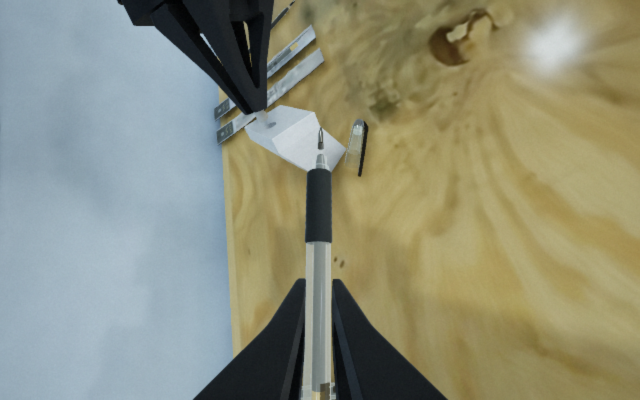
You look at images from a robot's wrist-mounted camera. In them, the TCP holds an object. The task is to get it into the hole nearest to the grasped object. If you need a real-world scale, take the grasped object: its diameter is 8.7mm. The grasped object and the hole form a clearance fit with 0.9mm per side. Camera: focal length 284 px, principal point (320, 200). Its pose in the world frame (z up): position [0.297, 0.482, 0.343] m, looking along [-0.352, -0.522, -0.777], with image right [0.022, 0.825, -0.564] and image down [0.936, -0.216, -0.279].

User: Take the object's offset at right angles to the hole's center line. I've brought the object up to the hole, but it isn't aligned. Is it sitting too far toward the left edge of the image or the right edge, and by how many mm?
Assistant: The left edge, 2.1 mm

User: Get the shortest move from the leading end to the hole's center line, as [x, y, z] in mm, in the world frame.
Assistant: [-0.6, 1.9, -0.8]

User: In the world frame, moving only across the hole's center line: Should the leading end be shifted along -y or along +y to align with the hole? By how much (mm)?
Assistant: 1.9 mm +y

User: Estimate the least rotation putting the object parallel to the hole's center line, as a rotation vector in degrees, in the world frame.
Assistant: [-3, -15, 1]

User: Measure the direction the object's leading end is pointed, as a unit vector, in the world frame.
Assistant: [0.24, -0.14, -0.96]

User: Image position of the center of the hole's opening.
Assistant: (270, 125)

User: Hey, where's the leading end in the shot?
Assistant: (263, 118)

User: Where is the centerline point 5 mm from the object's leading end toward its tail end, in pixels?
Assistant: (259, 113)

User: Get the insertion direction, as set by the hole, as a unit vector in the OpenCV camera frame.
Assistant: [0.34, 0.73, 0.59]

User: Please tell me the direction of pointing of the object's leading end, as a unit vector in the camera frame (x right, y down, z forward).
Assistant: [0.43, 0.52, 0.74]

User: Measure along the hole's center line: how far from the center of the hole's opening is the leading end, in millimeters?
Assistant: 7.3 mm

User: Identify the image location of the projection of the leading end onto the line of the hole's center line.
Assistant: (266, 117)

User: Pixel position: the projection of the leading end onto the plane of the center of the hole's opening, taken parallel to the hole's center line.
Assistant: (267, 126)
